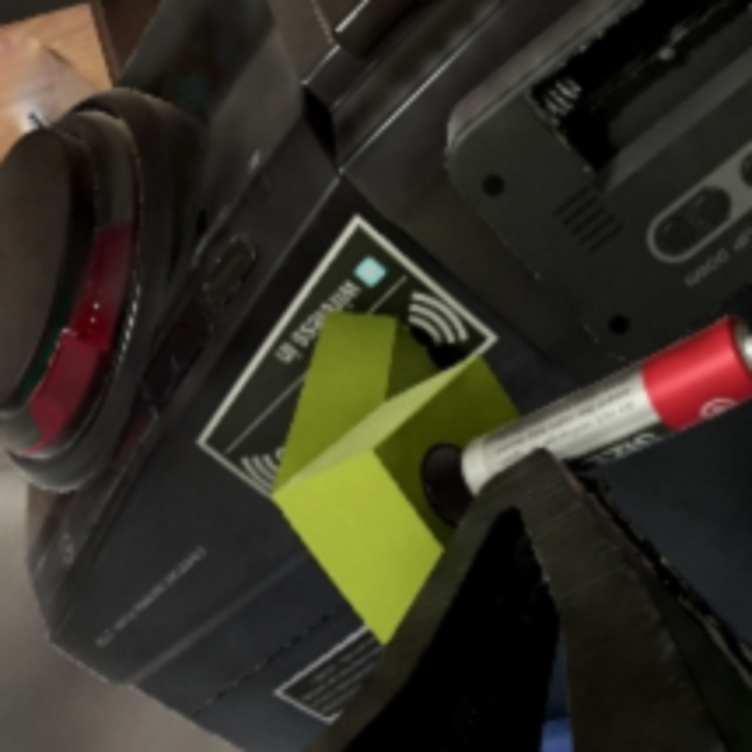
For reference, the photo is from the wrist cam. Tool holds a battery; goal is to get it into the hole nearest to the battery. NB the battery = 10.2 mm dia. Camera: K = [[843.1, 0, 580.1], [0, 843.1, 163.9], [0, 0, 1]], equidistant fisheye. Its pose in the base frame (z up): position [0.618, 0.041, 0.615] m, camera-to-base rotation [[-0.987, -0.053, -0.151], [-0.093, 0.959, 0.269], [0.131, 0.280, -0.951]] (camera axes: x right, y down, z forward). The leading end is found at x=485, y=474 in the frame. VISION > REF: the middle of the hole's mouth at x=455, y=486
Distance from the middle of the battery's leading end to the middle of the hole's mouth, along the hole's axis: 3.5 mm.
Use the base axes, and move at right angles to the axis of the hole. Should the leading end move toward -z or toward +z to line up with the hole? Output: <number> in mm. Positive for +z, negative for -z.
2.2
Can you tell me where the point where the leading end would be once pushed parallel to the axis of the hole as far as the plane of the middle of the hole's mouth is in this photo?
x=467, y=481
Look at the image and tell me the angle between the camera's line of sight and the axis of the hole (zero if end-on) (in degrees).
48.8
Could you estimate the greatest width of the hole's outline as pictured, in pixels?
81
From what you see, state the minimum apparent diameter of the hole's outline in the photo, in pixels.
53
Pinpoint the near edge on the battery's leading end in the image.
x=464, y=482
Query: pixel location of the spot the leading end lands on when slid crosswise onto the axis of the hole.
x=472, y=478
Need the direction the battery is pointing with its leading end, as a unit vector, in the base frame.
[0.70, 0.65, -0.31]
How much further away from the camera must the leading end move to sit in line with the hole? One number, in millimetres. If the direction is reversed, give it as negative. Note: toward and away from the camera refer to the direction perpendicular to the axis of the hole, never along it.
-3.0
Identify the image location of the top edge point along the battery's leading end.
x=470, y=441
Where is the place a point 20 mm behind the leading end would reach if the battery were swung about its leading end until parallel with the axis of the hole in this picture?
x=595, y=426
